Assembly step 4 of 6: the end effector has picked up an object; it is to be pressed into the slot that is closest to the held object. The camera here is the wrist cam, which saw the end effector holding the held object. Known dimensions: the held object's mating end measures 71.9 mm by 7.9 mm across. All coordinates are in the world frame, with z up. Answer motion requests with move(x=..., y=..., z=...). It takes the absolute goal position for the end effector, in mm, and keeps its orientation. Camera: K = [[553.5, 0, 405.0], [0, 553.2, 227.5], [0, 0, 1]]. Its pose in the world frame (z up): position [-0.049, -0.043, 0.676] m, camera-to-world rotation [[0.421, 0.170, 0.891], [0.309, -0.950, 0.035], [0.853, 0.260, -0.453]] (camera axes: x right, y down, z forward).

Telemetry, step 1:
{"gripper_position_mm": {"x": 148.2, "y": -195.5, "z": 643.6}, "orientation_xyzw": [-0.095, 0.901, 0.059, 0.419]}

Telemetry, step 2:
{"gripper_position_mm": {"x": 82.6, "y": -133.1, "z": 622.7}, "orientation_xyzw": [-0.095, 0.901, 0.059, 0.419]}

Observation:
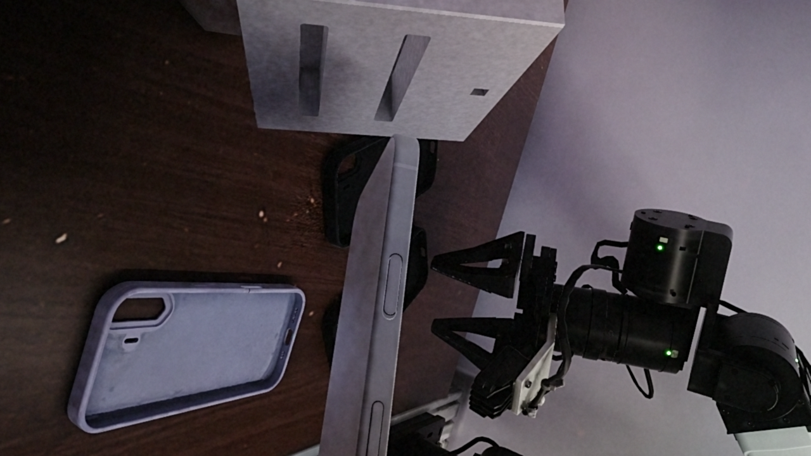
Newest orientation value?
[-0.095, 0.901, 0.059, 0.419]
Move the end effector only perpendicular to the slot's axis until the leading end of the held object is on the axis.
move(x=83.8, y=-131.4, z=627.3)
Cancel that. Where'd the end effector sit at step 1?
{"x": 148.2, "y": -195.5, "z": 643.6}
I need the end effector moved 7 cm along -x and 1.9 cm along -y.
move(x=12.6, y=-152.1, z=622.7)
